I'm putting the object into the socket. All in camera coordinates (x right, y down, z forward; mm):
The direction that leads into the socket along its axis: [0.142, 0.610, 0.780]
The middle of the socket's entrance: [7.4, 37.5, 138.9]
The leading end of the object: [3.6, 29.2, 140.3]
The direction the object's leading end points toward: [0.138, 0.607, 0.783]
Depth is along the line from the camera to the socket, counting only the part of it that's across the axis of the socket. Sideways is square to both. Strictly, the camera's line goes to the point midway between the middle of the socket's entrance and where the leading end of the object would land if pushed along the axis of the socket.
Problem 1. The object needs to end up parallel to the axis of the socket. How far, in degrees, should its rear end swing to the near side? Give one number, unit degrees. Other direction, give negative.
0

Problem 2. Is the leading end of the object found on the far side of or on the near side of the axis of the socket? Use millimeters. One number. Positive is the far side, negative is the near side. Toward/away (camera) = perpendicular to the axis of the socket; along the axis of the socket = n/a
8

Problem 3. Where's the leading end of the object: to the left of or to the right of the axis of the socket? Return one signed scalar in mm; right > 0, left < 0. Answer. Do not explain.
-2
